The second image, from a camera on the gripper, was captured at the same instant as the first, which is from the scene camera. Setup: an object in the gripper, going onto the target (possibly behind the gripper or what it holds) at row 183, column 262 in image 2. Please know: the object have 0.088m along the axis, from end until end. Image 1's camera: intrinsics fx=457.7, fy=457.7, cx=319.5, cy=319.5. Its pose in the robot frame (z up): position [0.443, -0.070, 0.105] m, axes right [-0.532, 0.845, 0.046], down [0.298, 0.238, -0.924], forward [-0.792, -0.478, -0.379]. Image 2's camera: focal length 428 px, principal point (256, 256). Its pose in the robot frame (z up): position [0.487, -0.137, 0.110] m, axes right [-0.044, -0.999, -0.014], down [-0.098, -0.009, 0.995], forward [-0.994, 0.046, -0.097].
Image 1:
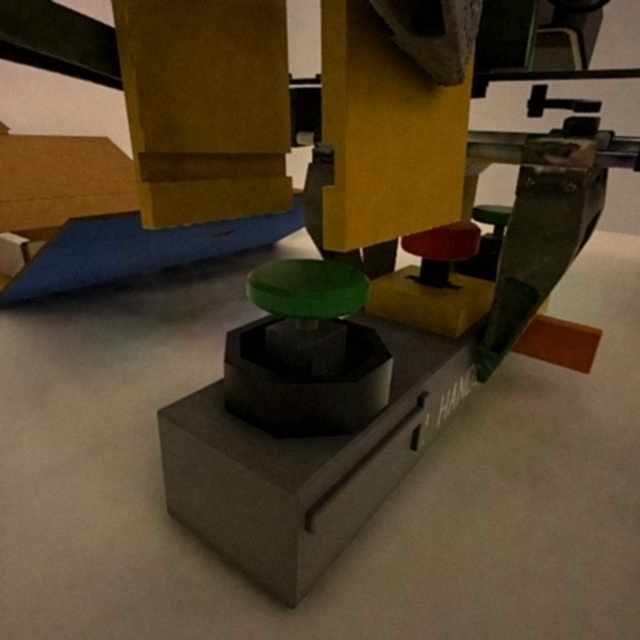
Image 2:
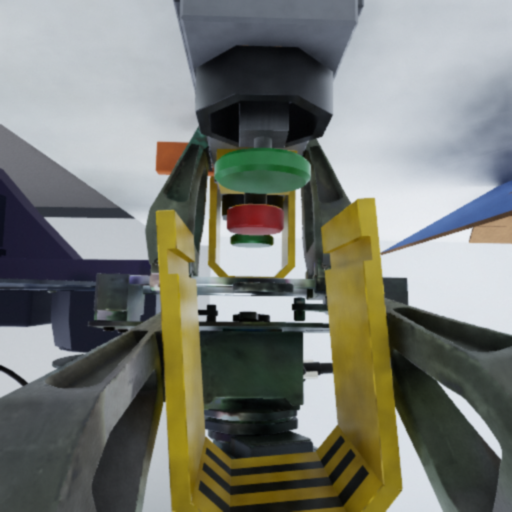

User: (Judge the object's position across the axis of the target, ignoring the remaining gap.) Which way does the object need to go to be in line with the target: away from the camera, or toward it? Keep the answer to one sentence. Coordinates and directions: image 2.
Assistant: It needs to go away from the camera.

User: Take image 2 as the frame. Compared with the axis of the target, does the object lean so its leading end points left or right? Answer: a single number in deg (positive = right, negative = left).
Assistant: -5

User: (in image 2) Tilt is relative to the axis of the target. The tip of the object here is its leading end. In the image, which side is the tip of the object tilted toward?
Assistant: Left

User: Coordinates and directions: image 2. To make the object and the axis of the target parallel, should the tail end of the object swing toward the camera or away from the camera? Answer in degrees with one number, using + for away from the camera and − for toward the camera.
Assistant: -1
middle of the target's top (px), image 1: (309, 273)
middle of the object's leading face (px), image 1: (304, 224)
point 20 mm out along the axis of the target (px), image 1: (312, 193)
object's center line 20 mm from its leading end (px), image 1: (301, 135)
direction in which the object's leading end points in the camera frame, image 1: [0.02, 0.95, 0.32]
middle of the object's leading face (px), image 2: (261, 219)
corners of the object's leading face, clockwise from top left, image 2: (155, 210), (375, 197), (333, 226), (180, 235)
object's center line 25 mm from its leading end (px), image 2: (267, 297)
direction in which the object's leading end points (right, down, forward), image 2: [-0.07, -0.99, 0.08]
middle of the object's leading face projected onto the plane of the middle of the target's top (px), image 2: (261, 180)
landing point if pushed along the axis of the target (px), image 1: (302, 275)

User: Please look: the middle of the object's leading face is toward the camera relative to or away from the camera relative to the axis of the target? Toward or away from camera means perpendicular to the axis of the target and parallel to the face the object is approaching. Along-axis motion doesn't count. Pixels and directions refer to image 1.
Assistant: toward

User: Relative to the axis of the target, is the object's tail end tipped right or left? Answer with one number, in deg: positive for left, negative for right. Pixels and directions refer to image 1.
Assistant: 3

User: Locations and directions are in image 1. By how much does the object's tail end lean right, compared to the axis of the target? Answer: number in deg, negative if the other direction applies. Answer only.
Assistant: -3
